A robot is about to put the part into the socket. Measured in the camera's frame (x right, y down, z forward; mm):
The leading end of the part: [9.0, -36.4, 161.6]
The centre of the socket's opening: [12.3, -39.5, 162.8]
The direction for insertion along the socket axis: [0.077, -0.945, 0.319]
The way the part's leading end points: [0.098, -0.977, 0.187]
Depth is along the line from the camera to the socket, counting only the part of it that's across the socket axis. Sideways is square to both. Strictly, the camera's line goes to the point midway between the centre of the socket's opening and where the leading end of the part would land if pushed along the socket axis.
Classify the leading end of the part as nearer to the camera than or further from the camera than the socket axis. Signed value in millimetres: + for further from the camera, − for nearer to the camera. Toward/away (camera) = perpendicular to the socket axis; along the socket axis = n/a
-0.2
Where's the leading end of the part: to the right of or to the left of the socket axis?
Left
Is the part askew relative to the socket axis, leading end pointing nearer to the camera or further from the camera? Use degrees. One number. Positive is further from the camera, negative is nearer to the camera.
-8
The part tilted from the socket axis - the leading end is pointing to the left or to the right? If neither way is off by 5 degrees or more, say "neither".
neither
